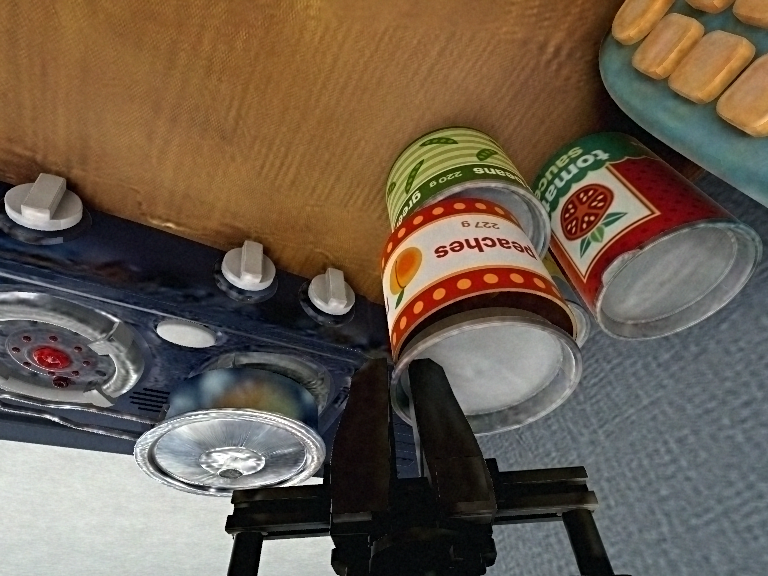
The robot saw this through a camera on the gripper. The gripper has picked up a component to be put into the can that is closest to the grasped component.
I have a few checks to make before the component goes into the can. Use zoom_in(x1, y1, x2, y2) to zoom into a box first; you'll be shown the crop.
zoom_in(290, 180, 680, 570)
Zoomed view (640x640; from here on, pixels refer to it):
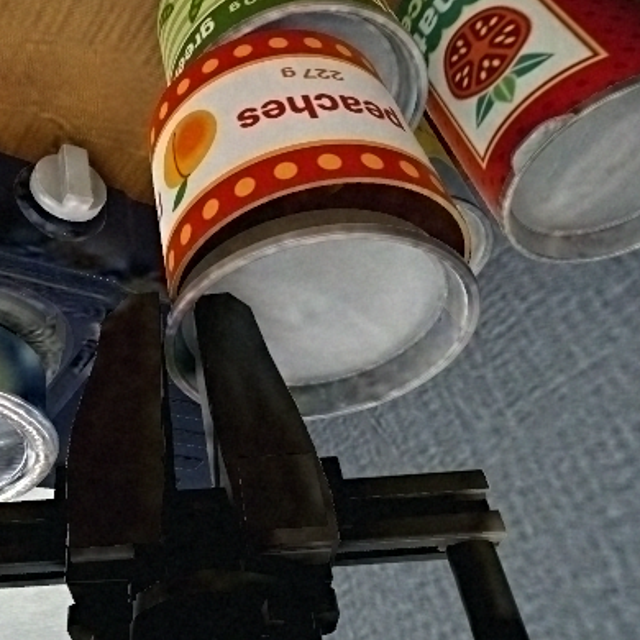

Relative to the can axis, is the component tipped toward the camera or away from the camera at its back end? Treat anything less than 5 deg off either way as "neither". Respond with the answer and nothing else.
neither

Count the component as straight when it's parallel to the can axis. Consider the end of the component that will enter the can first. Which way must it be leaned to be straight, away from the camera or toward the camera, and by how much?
Toward the camera, 2°

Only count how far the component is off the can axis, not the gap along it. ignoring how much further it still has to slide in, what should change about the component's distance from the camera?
make it closer

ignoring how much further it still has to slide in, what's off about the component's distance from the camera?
it's too far

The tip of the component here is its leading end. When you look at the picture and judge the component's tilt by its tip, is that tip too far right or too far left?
The tip is too far right.

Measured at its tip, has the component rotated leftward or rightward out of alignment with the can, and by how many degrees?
Rightward, 2°

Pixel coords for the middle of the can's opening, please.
(319, 285)

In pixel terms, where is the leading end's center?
(310, 305)

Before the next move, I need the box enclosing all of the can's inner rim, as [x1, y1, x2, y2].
[177, 181, 464, 365]

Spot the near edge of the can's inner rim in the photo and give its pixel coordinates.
(288, 190)

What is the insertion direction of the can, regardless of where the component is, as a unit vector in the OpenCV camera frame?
[-0.10, -0.68, 0.73]

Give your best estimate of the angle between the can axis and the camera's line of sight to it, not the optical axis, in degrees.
55 deg

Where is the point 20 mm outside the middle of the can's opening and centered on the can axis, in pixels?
(346, 365)

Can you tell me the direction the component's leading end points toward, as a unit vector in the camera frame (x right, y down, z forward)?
[-0.06, -0.67, 0.74]
